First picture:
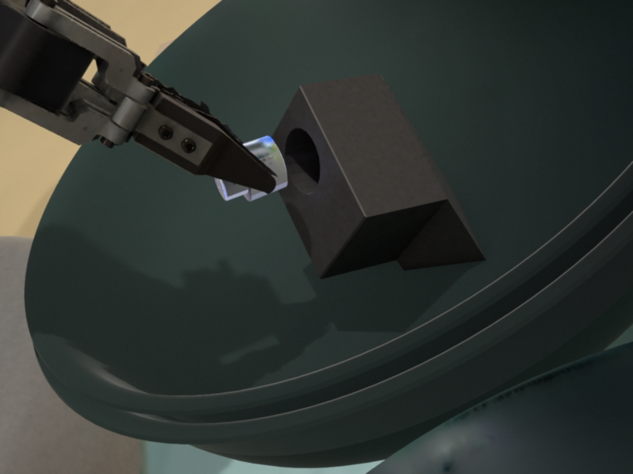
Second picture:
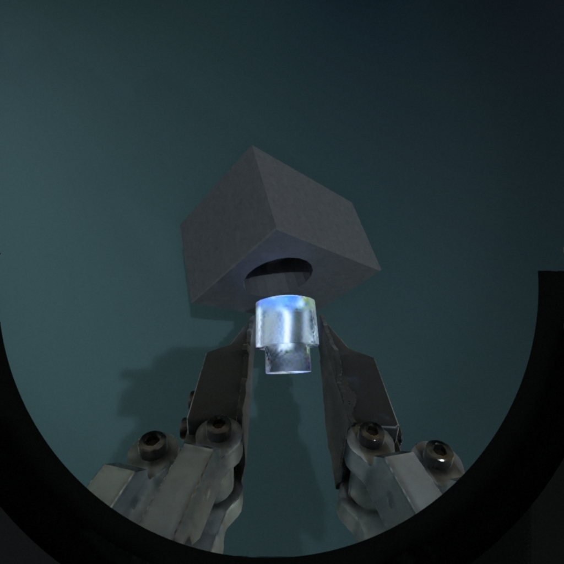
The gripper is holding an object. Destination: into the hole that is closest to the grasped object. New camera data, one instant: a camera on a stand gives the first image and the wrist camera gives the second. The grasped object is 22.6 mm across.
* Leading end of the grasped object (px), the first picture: (278, 160)
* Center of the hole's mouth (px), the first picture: (302, 161)
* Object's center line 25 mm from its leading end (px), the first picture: (221, 181)
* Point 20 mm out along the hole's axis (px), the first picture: (259, 169)
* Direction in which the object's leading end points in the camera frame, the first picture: [0.90, -0.35, 0.25]
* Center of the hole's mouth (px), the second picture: (278, 278)
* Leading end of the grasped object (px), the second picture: (285, 300)
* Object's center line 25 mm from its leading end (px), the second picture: (288, 369)
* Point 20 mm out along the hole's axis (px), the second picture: (291, 324)
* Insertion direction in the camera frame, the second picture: [-0.24, -0.84, 0.48]
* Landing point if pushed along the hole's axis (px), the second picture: (278, 275)
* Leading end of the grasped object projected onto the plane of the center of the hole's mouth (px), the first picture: (301, 156)
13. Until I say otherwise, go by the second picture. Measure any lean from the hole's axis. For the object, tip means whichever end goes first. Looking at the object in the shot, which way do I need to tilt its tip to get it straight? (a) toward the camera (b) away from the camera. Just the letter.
b
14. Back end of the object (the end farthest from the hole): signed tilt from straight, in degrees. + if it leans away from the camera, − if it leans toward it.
12°
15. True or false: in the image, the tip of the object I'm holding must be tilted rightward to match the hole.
False
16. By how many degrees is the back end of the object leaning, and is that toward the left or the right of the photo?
12°, toward the left.
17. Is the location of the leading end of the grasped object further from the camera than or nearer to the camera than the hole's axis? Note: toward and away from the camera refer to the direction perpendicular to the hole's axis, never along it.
Nearer
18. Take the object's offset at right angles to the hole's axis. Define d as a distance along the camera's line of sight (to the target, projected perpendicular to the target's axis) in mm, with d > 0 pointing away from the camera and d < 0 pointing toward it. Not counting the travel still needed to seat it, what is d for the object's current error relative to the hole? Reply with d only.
-2
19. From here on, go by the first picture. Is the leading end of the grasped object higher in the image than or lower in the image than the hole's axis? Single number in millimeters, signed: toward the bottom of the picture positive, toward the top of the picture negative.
-2
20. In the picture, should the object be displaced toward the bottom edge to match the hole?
Yes
